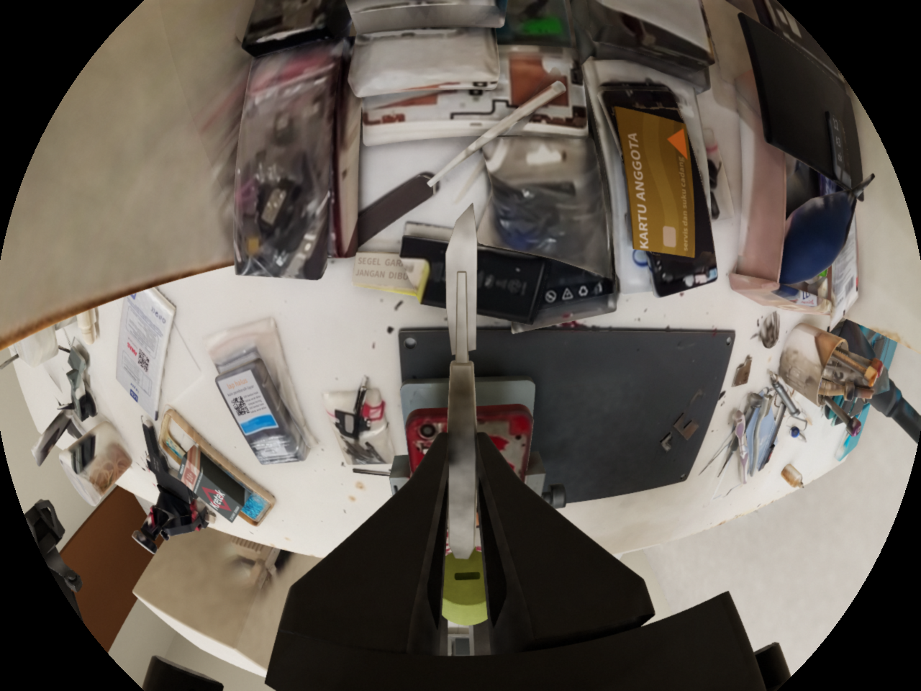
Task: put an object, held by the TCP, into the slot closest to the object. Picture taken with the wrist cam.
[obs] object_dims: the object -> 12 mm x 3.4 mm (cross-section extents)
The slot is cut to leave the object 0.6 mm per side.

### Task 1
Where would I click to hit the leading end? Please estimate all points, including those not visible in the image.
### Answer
[461, 556]
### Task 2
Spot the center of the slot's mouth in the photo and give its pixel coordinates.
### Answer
[467, 576]
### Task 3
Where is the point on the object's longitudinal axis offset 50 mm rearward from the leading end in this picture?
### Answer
[461, 485]
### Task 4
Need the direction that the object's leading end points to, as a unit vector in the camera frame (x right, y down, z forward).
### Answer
[0.00, 0.94, 0.33]
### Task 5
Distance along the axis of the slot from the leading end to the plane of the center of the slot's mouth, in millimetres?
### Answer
19.9 mm
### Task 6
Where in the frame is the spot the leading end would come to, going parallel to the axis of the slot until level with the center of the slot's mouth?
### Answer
[462, 575]
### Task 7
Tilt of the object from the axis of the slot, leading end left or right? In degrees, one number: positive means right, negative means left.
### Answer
-0.3
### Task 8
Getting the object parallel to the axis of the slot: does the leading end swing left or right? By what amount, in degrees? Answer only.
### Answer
Right, 0.3 deg
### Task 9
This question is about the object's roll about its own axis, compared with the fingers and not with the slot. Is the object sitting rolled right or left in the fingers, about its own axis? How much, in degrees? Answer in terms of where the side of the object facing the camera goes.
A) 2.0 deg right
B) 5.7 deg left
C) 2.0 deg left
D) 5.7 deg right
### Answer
B
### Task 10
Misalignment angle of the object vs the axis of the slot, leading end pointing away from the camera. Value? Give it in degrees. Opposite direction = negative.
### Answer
-0.8
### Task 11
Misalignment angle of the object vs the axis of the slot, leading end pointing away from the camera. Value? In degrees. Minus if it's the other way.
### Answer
-0.8
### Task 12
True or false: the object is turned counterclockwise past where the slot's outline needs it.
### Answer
False
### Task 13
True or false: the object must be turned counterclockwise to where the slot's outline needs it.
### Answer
True
